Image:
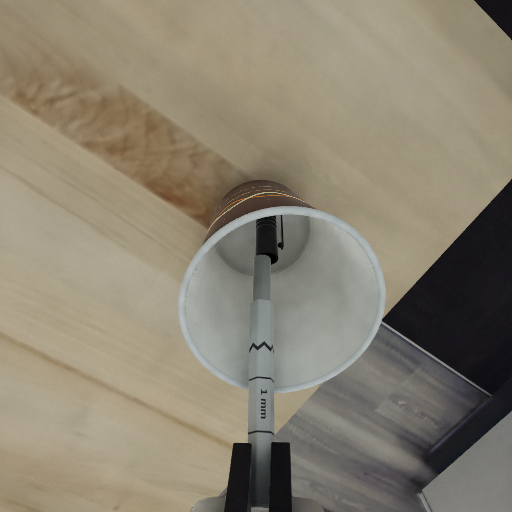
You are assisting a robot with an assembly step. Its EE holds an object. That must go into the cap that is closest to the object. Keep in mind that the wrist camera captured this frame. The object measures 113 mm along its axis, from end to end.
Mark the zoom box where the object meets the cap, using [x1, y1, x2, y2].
[210, 230, 310, 330]
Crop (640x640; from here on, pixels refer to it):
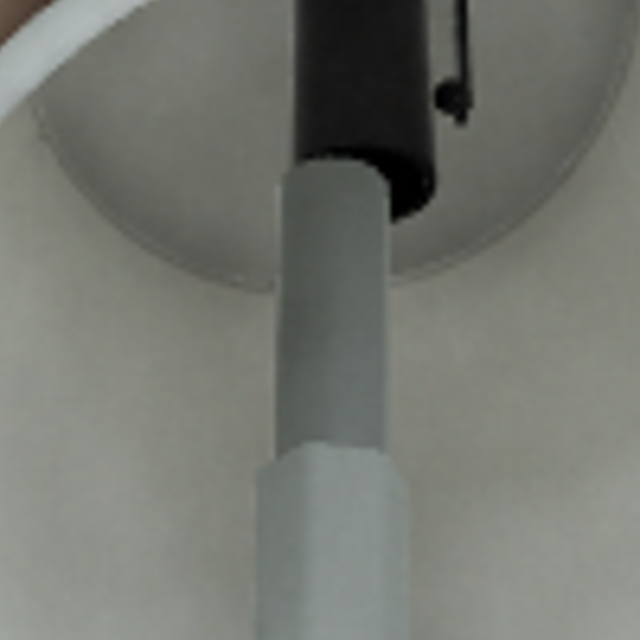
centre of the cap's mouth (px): (363, 186)
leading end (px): (332, 189)
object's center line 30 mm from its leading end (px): (331, 516)
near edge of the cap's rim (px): (363, 149)
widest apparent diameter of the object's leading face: 110 px
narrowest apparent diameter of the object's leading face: 62 px
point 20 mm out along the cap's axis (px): (367, 395)
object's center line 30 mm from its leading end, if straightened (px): (335, 516)
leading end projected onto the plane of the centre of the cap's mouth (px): (332, 165)
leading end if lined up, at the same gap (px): (363, 209)
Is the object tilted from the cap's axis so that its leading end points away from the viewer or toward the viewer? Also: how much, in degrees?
0.0°
